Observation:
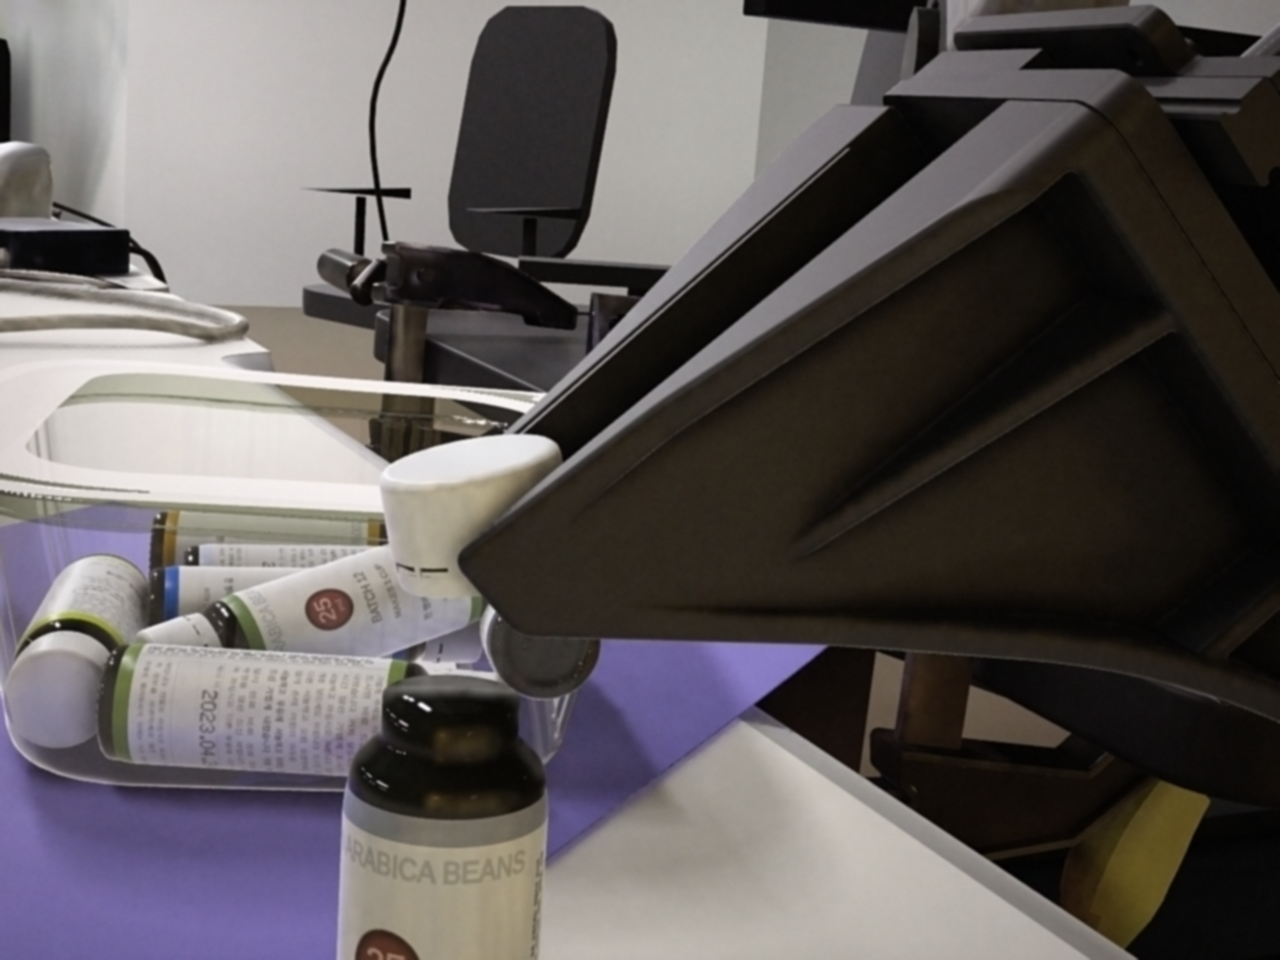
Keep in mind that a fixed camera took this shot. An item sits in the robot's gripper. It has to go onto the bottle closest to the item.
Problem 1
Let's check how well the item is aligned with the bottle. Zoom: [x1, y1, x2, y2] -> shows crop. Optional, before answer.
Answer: [240, 350, 650, 760]
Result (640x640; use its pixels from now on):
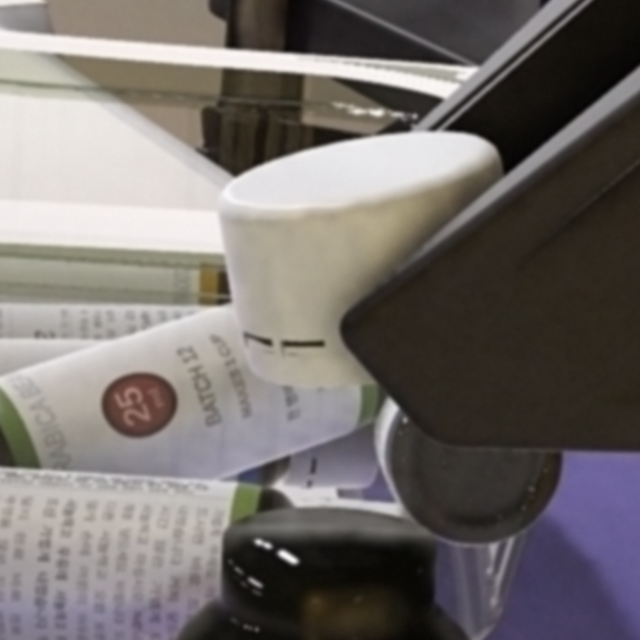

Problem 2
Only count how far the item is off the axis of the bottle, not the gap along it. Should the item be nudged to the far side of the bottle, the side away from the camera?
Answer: No

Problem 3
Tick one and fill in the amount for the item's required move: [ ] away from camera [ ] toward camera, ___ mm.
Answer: Toward camera, 4 mm

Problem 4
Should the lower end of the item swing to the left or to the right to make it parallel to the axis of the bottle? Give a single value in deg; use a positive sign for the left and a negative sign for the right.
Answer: 13

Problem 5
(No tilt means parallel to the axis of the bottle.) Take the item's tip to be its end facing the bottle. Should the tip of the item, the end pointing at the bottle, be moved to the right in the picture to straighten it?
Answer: No

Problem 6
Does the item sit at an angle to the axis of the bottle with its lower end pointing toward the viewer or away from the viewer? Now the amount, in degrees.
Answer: 3 deg away

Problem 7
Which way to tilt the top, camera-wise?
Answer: Away from the camera.

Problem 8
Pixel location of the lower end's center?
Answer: [387, 340]

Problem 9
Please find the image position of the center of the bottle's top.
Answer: [330, 539]

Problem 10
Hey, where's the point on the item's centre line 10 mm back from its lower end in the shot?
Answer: [364, 213]

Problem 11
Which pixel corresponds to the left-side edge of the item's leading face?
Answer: [247, 364]

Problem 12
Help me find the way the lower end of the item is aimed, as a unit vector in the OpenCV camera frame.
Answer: [0.15, 0.96, 0.25]

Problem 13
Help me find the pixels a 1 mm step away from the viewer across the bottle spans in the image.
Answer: 4.2

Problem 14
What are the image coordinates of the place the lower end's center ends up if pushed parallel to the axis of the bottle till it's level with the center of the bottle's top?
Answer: [377, 525]
